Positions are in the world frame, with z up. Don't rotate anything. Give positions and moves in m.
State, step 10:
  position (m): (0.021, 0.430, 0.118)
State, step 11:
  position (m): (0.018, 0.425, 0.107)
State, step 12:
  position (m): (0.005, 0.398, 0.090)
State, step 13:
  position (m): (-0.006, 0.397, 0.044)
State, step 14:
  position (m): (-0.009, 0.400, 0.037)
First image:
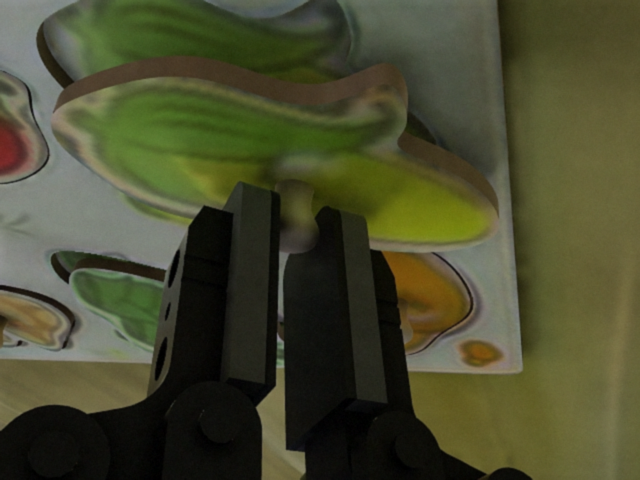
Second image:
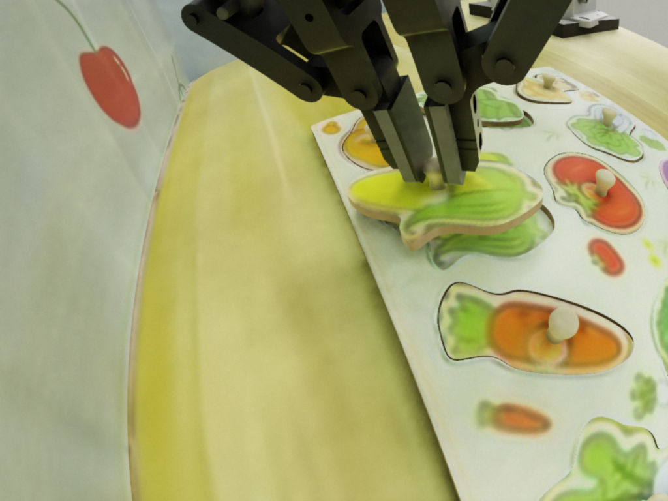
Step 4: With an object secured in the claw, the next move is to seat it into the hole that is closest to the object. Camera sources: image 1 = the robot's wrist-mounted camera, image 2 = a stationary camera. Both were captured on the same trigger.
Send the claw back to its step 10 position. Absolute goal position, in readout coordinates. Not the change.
(0.021, 0.430, 0.118)

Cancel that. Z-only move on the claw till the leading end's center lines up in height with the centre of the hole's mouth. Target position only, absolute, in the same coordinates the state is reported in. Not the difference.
(-0.009, 0.400, 0.024)
